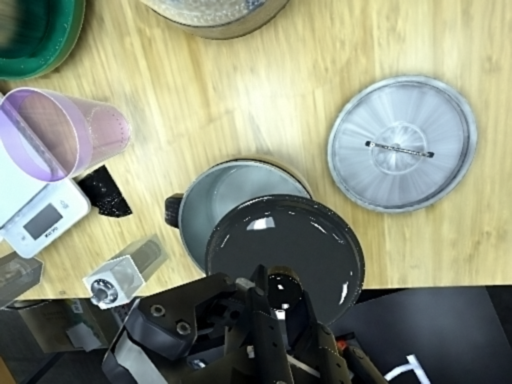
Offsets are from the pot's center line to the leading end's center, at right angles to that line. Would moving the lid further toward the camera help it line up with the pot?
Yes
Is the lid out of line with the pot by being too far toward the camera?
No
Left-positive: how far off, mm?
-35.8 mm
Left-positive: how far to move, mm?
35.8 mm
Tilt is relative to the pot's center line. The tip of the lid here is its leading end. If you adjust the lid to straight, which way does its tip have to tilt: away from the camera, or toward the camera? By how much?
Toward the camera, 2.8 degrees
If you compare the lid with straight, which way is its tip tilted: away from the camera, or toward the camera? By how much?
Away from the camera, 2.8 degrees
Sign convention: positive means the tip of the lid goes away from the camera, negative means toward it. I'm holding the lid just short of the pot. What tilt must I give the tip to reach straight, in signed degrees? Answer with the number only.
-2.8
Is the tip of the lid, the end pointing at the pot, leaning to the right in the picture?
No
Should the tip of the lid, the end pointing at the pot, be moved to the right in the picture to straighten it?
Yes
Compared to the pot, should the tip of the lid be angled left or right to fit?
Right.
